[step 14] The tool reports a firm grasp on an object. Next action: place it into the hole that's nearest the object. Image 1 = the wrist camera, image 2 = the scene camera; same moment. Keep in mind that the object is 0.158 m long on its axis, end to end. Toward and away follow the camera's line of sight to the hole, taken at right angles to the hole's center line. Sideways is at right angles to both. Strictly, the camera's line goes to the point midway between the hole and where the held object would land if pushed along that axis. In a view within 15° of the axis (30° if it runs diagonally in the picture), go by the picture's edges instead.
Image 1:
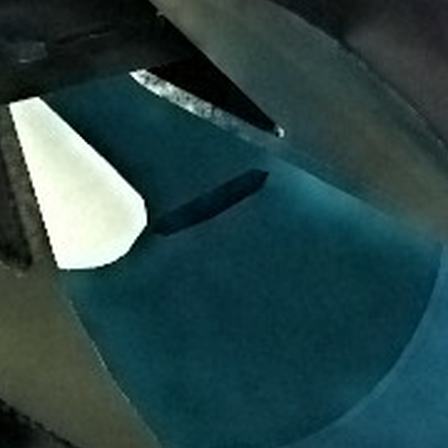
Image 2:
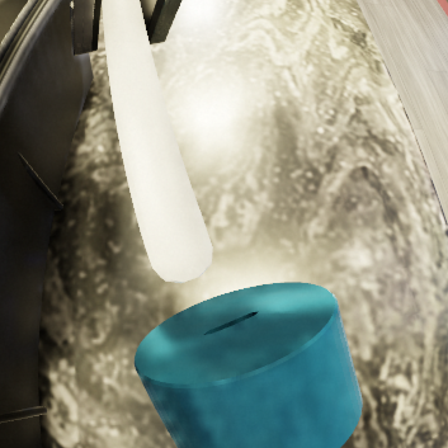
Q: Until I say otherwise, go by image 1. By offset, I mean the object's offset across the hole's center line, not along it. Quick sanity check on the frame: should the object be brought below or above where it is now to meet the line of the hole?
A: Above
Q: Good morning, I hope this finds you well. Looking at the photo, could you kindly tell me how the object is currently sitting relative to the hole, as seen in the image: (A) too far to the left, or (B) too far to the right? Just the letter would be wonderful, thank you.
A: A
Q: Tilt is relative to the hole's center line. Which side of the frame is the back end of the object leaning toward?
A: Left
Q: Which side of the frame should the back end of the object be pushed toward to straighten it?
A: Right
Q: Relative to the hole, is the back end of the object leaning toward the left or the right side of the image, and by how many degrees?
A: Toward the left side, 4 degrees
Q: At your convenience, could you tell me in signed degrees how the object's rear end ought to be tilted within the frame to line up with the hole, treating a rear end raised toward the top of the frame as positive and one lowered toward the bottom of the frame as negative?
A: -14°
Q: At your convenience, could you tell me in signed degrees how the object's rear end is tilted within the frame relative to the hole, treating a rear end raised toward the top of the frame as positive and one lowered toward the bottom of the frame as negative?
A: +14°
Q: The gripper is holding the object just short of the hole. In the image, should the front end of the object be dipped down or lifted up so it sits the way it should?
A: up
